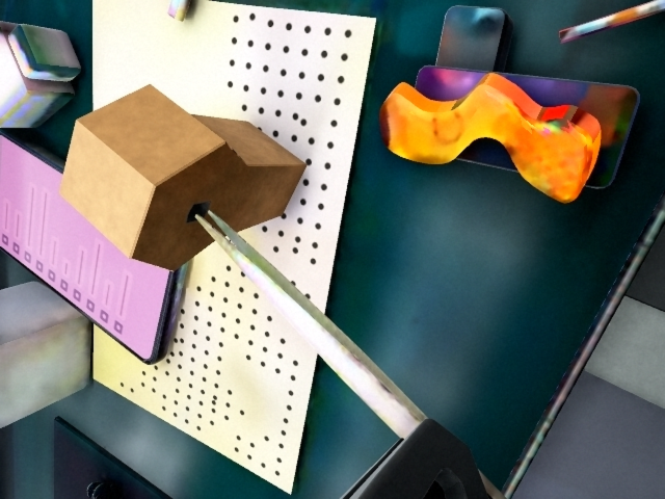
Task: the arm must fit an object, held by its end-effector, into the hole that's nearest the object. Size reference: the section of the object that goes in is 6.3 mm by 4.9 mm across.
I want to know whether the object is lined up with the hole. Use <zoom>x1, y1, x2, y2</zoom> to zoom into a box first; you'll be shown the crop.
<zoom>140, 150, 260, 270</zoom>
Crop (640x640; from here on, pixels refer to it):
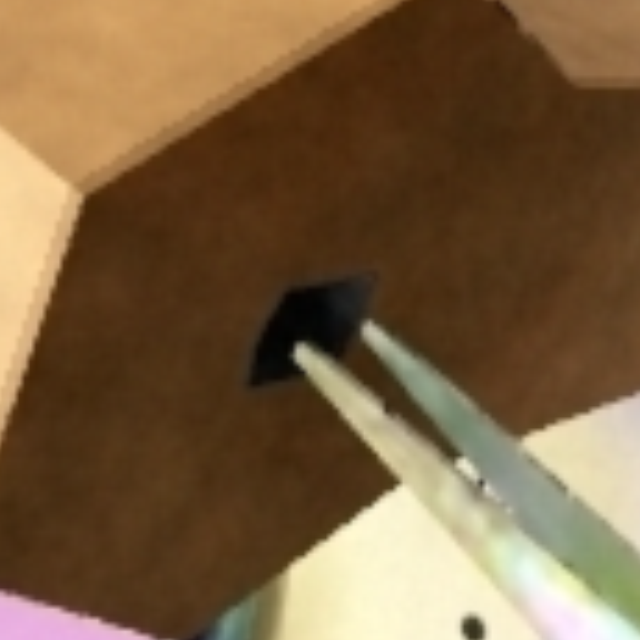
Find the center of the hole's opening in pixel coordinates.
(310, 331)
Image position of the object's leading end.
(333, 335)
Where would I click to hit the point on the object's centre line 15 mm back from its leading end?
(511, 515)
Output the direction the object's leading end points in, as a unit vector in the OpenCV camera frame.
[-0.71, -0.69, 0.17]
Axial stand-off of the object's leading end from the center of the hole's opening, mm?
1 mm
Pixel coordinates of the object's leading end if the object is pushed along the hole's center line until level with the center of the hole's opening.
(315, 320)
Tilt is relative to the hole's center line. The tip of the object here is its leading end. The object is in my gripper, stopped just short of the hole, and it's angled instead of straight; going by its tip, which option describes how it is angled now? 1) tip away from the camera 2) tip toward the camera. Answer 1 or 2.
2
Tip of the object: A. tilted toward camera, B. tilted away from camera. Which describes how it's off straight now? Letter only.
A
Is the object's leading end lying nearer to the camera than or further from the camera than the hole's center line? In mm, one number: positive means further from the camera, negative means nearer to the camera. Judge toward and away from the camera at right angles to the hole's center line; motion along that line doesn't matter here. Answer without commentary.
0
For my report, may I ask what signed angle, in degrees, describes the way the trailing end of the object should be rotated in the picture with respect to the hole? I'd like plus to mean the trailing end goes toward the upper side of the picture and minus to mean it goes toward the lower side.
+5°
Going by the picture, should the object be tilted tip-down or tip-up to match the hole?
tip-down
